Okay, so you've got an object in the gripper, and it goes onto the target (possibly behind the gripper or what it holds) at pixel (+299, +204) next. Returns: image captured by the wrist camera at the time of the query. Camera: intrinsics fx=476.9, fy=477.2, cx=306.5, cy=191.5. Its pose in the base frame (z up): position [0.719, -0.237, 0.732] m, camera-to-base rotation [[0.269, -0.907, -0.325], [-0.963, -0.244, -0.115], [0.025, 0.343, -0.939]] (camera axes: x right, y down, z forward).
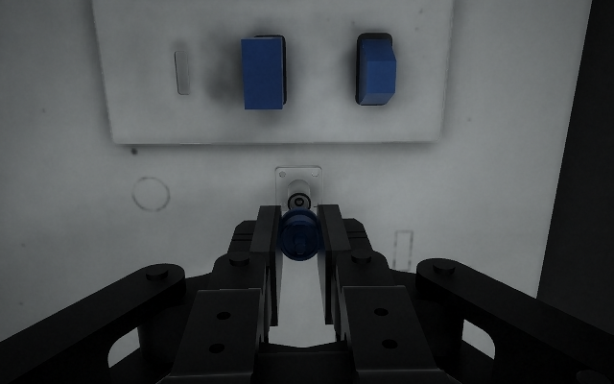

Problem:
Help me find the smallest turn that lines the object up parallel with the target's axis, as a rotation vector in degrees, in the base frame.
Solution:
[2, -8, 0]

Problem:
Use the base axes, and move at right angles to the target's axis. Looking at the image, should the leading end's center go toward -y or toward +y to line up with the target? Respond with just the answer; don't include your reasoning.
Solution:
+y

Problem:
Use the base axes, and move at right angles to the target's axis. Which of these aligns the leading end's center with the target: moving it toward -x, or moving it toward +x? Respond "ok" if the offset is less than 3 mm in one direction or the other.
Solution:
+x

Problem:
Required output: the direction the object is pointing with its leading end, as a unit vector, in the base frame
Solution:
[-0.13, -0.04, -0.99]

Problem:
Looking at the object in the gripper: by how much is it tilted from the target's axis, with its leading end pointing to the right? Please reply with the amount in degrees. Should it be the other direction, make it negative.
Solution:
0

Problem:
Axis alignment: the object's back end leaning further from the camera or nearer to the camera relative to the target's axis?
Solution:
nearer

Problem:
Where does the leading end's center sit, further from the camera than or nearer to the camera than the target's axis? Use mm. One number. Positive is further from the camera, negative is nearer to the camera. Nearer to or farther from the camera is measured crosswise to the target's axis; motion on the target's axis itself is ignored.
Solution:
5.3

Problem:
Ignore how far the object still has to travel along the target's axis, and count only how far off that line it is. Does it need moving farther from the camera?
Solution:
No.
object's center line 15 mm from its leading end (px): (299, 241)
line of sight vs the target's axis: 22°
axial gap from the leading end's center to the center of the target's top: 7.9 mm
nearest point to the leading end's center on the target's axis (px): (299, 213)
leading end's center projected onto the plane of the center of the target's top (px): (299, 218)
